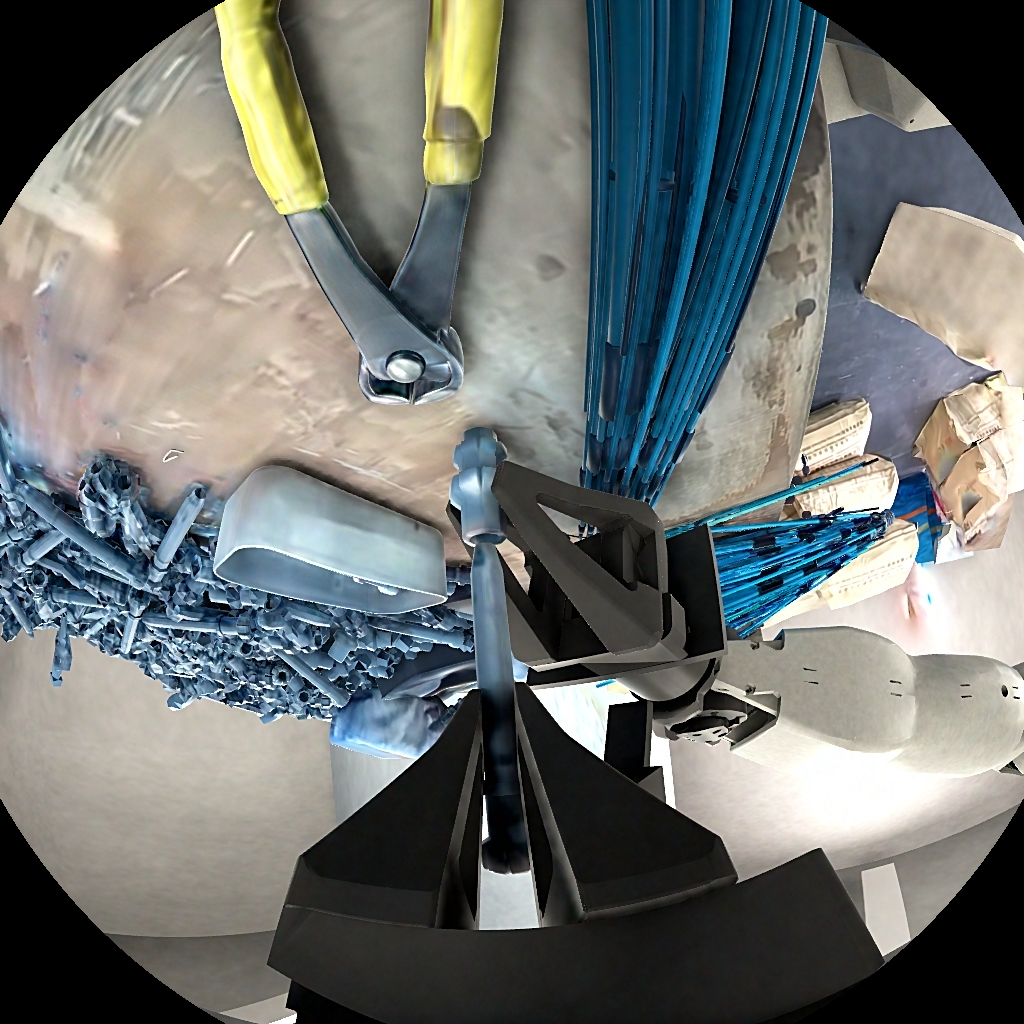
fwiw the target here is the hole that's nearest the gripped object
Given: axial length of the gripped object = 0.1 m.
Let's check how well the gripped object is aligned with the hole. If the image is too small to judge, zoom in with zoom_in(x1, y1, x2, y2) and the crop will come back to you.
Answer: zoom_in(410, 500, 590, 680)
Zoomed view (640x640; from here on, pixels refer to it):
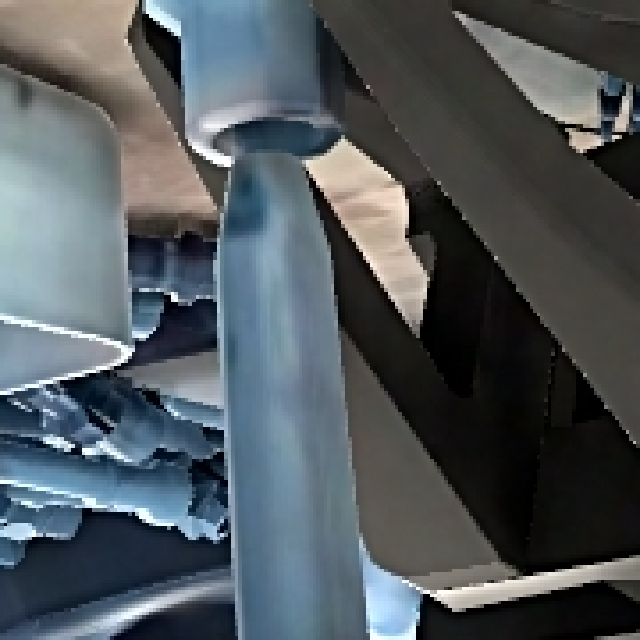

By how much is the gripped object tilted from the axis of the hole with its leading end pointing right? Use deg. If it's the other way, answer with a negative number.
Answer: 0

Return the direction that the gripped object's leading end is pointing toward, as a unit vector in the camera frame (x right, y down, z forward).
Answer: [-0.10, -0.86, 0.50]

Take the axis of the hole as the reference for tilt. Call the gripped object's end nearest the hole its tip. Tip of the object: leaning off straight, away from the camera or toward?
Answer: Away

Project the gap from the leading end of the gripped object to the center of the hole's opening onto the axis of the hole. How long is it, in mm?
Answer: 3.5 mm

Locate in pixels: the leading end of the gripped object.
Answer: (265, 167)

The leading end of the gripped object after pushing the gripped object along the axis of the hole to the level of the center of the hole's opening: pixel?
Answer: (263, 131)

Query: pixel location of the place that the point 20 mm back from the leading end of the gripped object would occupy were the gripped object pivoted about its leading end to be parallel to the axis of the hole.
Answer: (282, 379)

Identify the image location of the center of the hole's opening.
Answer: (267, 140)

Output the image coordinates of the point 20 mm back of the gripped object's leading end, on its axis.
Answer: (281, 375)

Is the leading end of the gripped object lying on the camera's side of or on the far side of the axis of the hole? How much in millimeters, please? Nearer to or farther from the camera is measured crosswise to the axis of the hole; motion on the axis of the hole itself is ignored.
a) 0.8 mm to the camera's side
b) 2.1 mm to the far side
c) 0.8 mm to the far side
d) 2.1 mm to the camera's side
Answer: d

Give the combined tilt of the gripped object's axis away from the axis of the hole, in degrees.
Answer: 4
